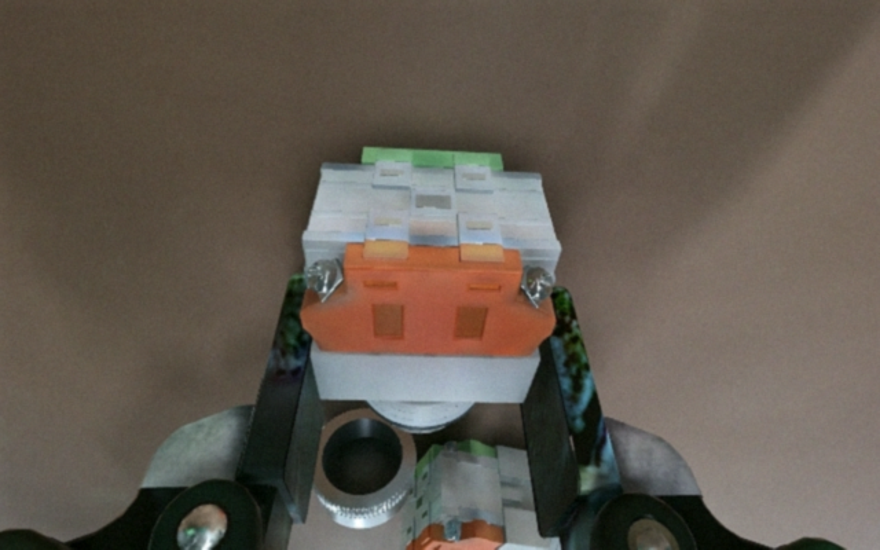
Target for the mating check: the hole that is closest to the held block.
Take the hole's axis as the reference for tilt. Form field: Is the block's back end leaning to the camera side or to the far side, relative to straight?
The back end leans 4° to the camera side.
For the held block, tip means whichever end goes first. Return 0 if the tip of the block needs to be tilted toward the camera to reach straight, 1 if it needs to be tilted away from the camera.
0
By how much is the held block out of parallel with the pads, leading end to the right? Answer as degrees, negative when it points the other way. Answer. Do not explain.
0
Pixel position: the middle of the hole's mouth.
(362, 454)
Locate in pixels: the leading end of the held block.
(419, 391)
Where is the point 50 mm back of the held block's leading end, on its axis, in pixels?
(431, 226)
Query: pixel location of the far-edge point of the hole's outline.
(363, 418)
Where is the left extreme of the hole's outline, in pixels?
(321, 456)
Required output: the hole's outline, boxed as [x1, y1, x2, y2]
[321, 418, 402, 494]
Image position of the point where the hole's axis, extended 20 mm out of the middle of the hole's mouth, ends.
(359, 414)
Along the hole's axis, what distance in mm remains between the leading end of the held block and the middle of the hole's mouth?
28 mm
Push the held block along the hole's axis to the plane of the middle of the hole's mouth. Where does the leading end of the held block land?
(415, 449)
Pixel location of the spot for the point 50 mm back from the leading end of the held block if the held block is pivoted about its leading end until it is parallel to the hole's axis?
(431, 214)
